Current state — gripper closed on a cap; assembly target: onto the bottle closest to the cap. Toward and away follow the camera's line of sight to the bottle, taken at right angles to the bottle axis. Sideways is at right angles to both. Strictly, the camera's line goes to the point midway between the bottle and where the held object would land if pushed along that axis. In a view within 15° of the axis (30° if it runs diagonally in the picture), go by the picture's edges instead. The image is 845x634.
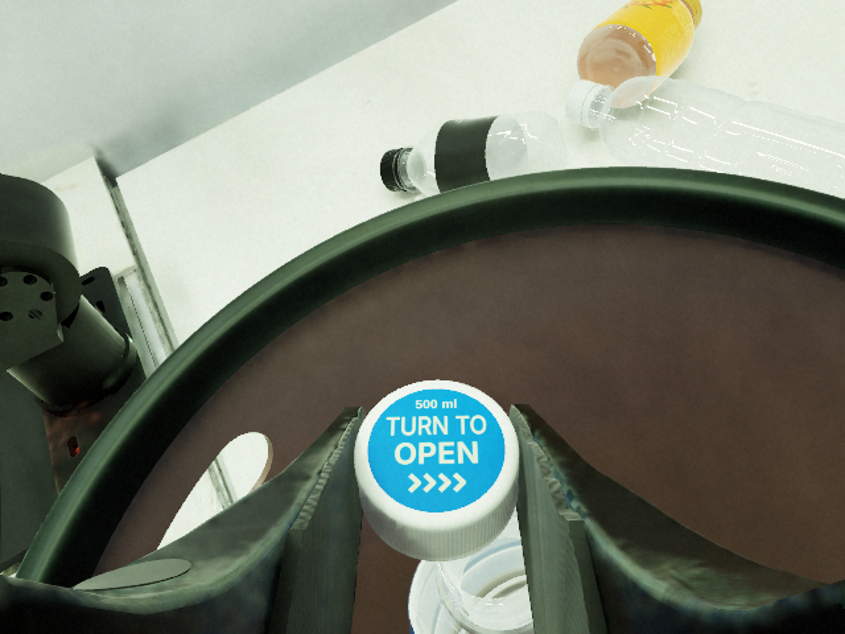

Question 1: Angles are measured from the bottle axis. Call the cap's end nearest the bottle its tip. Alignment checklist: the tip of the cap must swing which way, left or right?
right
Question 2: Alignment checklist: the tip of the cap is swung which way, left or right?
left
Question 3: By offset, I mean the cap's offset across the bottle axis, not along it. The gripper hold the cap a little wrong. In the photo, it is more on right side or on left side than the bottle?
Left side
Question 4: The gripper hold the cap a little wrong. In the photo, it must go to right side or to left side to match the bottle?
Right side
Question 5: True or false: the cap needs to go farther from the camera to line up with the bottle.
False
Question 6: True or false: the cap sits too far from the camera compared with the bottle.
True
